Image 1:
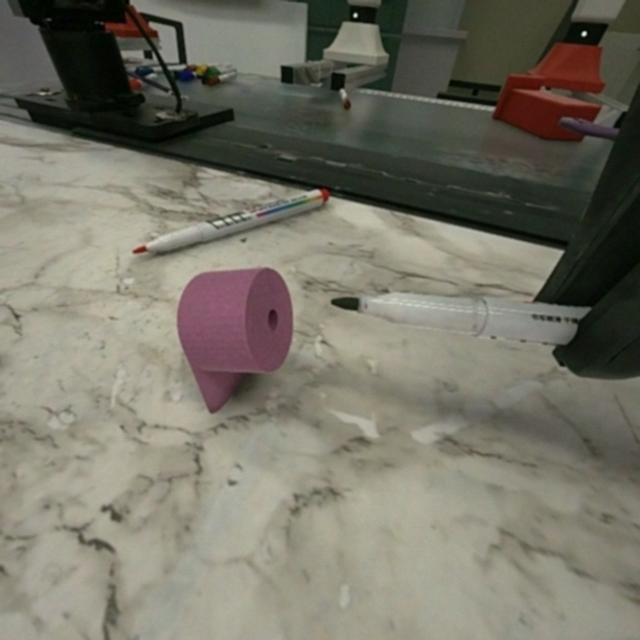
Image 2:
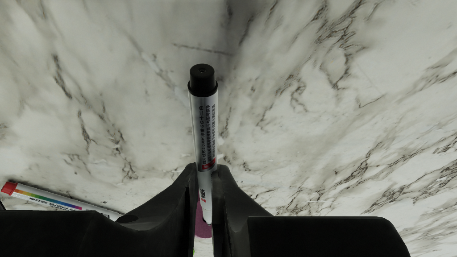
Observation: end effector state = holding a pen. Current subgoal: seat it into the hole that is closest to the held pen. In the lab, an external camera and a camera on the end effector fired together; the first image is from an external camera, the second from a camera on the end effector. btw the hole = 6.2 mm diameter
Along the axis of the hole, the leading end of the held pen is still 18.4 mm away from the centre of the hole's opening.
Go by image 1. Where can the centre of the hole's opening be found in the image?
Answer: (273, 320)
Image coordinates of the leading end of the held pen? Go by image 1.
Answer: (330, 301)
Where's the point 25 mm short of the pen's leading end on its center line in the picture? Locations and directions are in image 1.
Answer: (430, 312)
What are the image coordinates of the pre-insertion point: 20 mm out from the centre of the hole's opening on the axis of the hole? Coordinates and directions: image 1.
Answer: (341, 318)
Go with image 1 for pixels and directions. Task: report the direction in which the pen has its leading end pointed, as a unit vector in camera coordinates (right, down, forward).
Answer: [-0.99, -0.11, 0.01]
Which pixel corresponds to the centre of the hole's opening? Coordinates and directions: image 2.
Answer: (206, 218)
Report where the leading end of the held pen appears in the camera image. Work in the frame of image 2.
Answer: (209, 225)
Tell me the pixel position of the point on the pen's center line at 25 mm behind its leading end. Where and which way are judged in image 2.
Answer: (208, 210)
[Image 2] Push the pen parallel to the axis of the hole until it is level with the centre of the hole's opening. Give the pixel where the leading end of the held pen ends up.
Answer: (206, 227)
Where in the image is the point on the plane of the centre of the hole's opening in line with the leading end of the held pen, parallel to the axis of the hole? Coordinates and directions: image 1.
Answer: (264, 304)
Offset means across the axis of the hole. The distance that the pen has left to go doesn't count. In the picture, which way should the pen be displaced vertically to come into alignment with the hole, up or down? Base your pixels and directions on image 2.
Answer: Up
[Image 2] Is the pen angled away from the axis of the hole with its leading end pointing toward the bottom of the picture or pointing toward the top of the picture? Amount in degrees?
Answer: 17° down
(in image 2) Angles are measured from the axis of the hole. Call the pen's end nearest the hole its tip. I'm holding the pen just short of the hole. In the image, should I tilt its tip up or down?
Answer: Up
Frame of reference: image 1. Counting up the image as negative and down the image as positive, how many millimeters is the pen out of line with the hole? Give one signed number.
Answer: -4.5 mm
